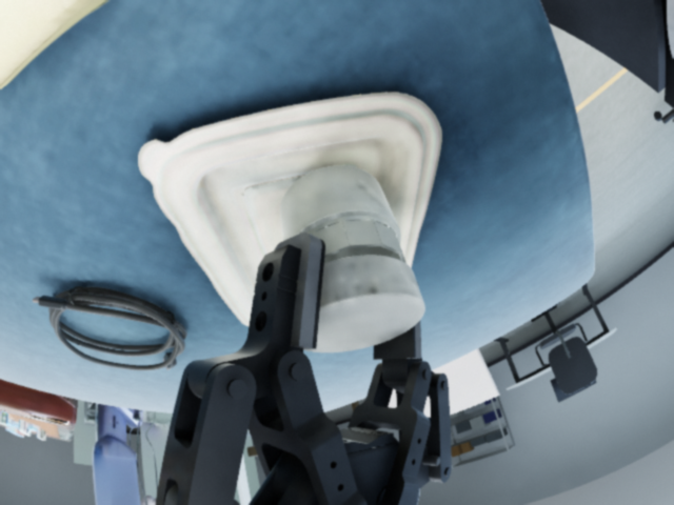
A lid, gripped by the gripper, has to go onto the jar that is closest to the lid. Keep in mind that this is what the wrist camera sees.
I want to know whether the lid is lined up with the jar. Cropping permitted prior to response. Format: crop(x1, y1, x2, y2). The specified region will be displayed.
crop(260, 190, 460, 390)
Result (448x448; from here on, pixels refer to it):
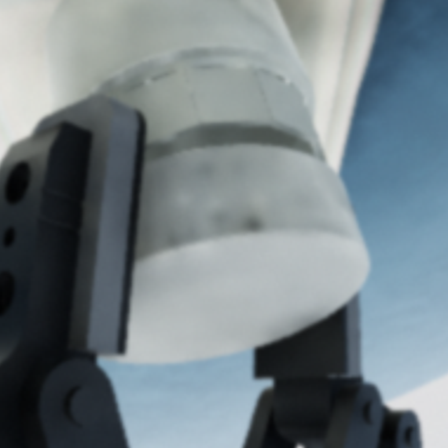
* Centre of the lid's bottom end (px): [200, 230]
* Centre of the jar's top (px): [206, 201]
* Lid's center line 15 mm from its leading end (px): [217, 306]
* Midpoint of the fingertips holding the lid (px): [210, 180]
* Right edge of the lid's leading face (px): [343, 194]
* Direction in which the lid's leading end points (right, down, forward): [-0.18, -0.80, 0.57]
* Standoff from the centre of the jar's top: 5 mm
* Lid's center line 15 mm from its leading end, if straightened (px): [220, 305]
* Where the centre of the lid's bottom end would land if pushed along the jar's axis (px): [193, 206]
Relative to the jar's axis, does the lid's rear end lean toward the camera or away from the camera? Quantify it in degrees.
Away, 1°
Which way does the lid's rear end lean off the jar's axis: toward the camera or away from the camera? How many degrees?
Away, 1°
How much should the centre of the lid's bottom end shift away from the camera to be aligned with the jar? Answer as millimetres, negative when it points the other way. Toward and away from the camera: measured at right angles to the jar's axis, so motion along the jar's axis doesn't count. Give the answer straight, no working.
0
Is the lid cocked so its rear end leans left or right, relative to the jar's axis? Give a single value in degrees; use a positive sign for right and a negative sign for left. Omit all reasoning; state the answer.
-2
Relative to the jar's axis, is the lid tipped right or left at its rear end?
Left
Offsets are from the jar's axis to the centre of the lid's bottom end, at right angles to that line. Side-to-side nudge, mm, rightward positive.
3 mm
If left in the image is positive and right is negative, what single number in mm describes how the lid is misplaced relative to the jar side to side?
+3 mm
